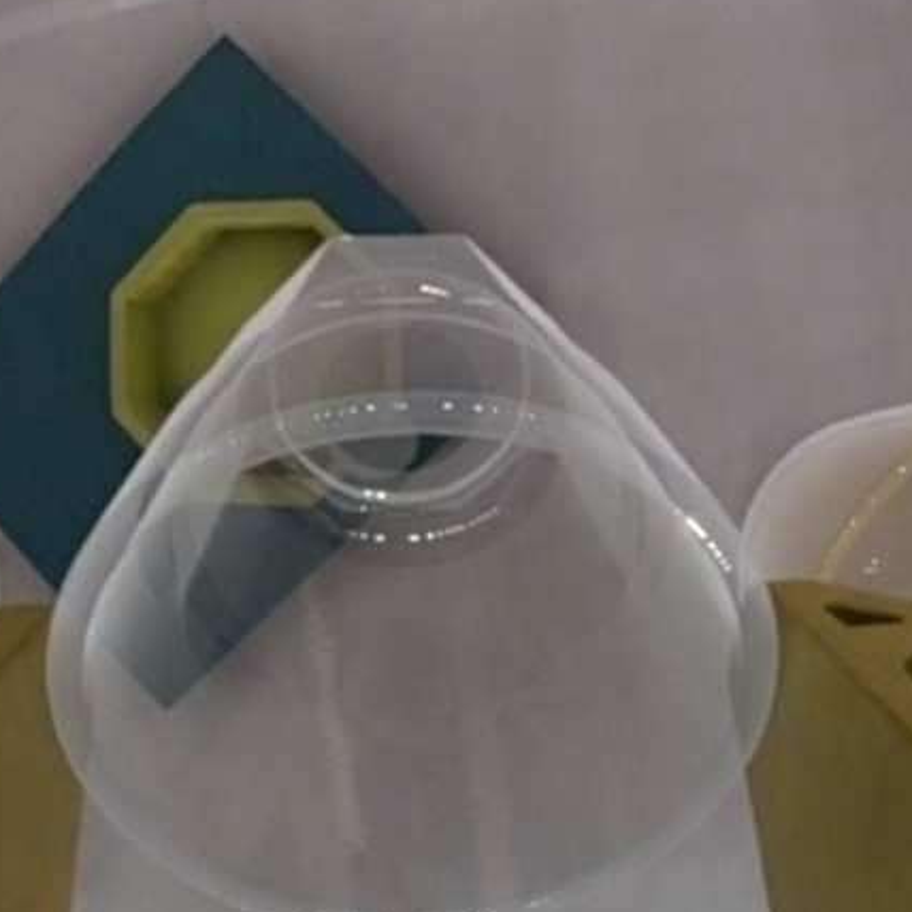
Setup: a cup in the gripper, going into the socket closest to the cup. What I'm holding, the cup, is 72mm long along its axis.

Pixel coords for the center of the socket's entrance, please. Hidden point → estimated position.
x=250, y=353

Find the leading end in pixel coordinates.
x=399, y=379

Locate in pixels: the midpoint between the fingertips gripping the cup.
x=412, y=629

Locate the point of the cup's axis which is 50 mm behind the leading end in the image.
x=408, y=583

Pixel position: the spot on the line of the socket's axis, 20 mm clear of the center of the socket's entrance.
x=215, y=355

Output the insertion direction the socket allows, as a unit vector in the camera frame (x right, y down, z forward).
[0.13, -0.01, 0.99]

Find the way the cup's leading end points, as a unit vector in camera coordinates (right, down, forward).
[-0.03, -0.39, 0.92]

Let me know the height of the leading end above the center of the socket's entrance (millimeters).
28.5 mm

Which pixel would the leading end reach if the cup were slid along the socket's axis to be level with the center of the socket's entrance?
x=422, y=373

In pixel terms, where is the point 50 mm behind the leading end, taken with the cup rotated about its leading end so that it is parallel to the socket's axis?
x=327, y=401

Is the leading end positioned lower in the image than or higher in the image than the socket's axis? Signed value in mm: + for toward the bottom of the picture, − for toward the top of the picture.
+3.3

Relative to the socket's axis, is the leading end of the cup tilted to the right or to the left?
Left

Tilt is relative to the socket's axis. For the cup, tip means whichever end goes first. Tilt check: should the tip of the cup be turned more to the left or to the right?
right

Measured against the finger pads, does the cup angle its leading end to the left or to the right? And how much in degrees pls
Left, 1°

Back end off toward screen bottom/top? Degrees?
Toward screen bottom, 22°

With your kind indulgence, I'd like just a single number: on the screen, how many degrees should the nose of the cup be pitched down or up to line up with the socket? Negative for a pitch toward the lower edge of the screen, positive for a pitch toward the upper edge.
-22°

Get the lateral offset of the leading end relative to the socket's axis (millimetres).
31.1 mm
